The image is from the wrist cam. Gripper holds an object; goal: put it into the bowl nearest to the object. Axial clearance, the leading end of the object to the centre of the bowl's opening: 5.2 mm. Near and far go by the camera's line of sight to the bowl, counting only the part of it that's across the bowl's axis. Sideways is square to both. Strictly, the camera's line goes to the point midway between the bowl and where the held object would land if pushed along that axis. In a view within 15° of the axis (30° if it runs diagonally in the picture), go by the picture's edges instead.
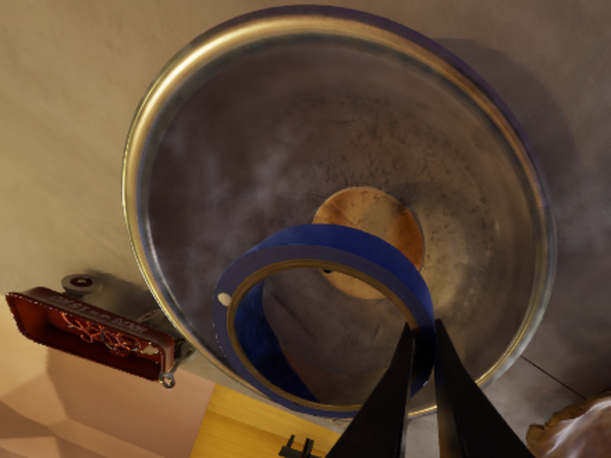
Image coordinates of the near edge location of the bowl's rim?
(439, 72)
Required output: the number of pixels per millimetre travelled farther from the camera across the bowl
1.6
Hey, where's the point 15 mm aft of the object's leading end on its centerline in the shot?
(331, 339)
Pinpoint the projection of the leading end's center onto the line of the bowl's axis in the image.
(344, 310)
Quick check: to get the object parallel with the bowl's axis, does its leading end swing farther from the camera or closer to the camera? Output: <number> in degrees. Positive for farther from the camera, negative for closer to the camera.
0
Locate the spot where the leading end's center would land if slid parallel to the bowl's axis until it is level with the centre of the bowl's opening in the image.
(341, 315)
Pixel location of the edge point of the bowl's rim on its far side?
(305, 408)
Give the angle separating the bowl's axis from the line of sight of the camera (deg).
34
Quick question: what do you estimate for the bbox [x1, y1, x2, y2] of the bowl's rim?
[138, 35, 543, 417]
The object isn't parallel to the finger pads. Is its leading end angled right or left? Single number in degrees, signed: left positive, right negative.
0
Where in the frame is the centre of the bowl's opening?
(347, 305)
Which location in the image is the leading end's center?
(338, 321)
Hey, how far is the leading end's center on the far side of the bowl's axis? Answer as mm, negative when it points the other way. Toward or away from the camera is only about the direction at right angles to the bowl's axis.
7.4
